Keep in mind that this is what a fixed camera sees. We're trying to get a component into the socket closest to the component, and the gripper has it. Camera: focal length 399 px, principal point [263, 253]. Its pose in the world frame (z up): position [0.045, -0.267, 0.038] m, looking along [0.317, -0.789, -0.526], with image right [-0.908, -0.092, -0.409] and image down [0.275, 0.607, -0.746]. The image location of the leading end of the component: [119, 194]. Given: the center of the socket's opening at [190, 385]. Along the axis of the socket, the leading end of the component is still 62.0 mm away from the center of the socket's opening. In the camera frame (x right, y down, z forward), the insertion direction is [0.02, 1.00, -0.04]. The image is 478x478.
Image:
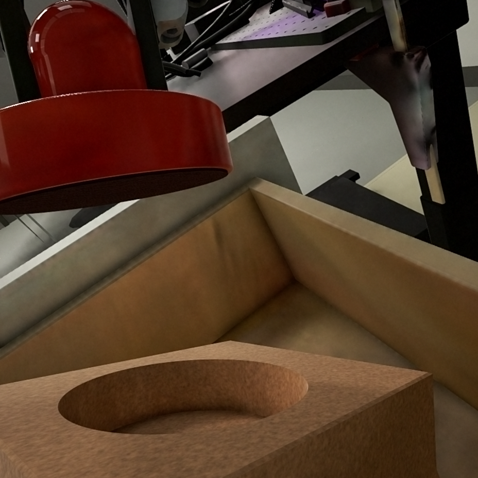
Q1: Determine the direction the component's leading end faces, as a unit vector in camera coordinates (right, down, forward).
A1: [0.19, 0.98, 0.11]

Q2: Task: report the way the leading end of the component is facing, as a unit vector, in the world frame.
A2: [0.13, 0.49, -0.86]

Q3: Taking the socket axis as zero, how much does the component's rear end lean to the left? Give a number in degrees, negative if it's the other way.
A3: 11

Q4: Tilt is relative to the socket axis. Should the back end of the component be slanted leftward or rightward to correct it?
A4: It should be slanted rightward.

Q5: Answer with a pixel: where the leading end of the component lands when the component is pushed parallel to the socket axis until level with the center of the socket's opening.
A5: [120, 390]

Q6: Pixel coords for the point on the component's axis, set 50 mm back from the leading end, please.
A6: [81, 31]

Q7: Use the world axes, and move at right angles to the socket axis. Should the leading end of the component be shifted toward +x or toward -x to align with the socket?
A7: -x

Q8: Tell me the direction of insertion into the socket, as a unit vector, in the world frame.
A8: [0.24, 0.64, -0.73]

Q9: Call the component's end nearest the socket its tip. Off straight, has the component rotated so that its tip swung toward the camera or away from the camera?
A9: Away from the camera

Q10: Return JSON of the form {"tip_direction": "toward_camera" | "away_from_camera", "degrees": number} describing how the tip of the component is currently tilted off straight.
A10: {"tip_direction": "away_from_camera", "degrees": 6}

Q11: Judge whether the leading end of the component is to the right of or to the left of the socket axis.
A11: Left
